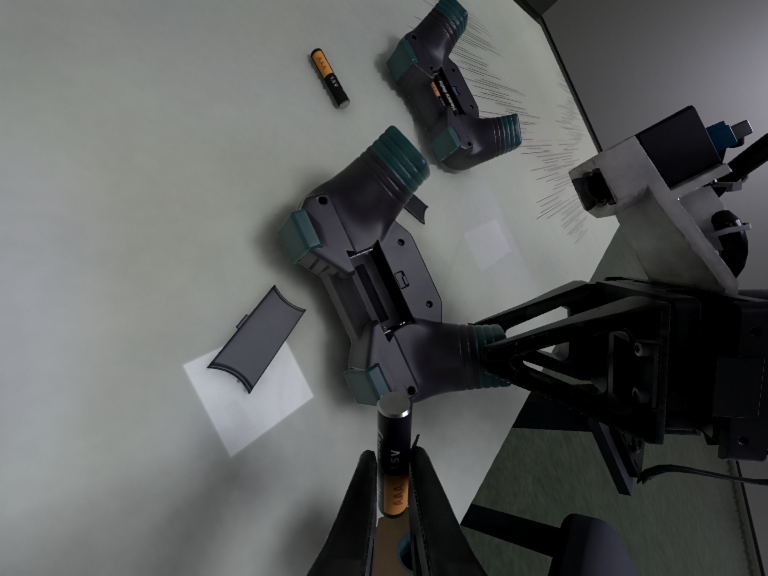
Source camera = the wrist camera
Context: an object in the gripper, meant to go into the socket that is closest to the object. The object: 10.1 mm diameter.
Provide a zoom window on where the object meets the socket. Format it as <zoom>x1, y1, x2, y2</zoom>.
<zoom>260, 346, 490, 576</zoom>
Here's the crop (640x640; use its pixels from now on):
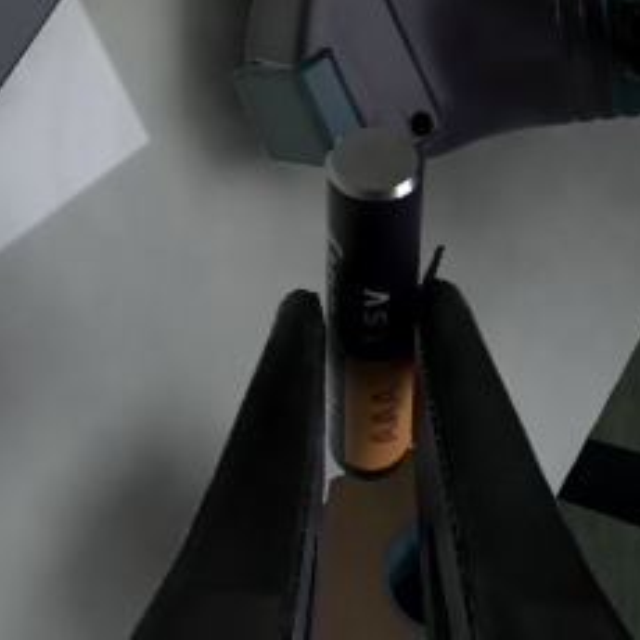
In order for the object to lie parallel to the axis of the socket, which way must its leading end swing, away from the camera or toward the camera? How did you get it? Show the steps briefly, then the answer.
If it were straight, the object would be seen about 30° from end-on
It's seen about 32° from end-on
Its rear end leans 32 - 30 = 2° away from the camera, so its leading end points toward the camera
So: away
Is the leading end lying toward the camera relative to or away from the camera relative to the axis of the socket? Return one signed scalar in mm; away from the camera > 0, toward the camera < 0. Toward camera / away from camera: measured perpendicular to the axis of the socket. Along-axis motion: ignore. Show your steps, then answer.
Leading end at (368, 444), socket at (430, 573)
Gap along the axis ≈ 19.5 mm
Pushed straight in, it lands at (368, 537)
Its miss has a component of 28.9 px away from the camera
Scale that way ≈ 9.18 px/mm
Offset = 28.9 / 9.18 = 3.1 mm
So: 3.1
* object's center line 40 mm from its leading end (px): (374, 190)
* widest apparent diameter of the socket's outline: 103 px
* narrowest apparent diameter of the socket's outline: 84 px
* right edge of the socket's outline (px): (473, 578)
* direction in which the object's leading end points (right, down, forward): [0.00, 0.93, 0.38]
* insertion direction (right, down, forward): [0.01, 0.91, 0.41]
